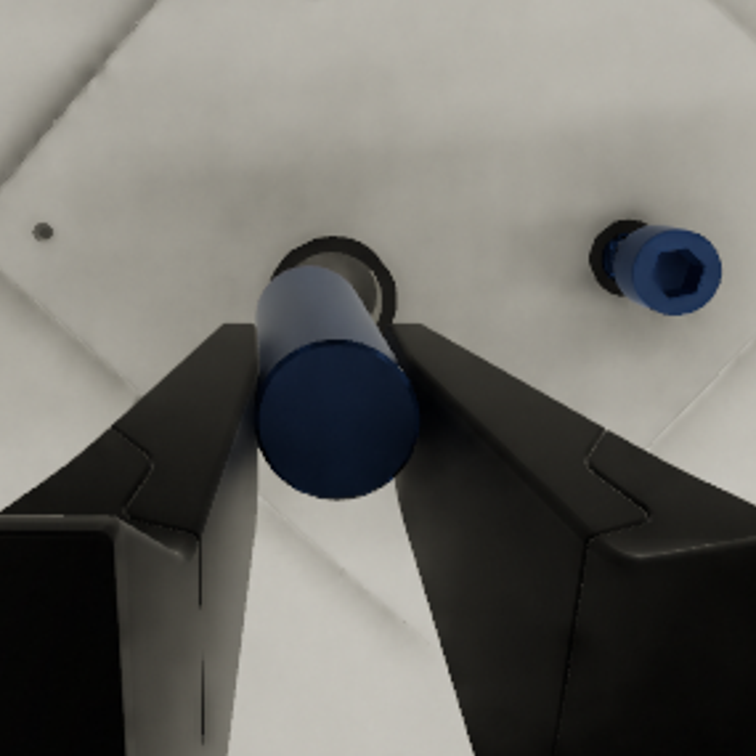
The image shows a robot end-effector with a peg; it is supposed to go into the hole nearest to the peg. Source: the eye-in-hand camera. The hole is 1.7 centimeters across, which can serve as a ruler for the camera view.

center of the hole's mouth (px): [331, 302]
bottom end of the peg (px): [308, 318]
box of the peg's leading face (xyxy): [255, 265, 362, 370]
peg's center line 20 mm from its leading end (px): [317, 348]
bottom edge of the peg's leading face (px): [308, 370]
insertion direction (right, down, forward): [0.06, -0.07, 1.00]
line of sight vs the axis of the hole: 10°
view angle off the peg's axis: 12°
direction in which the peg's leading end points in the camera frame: [0.06, -0.09, 0.99]
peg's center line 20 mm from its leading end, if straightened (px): [317, 346]
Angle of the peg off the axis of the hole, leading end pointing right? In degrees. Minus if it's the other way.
0
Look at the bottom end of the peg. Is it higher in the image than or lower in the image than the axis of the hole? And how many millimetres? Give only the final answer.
0.6 mm higher
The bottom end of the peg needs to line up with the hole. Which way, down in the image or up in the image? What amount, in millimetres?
0.6 mm down
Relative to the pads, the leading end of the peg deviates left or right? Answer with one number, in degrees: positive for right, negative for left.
2
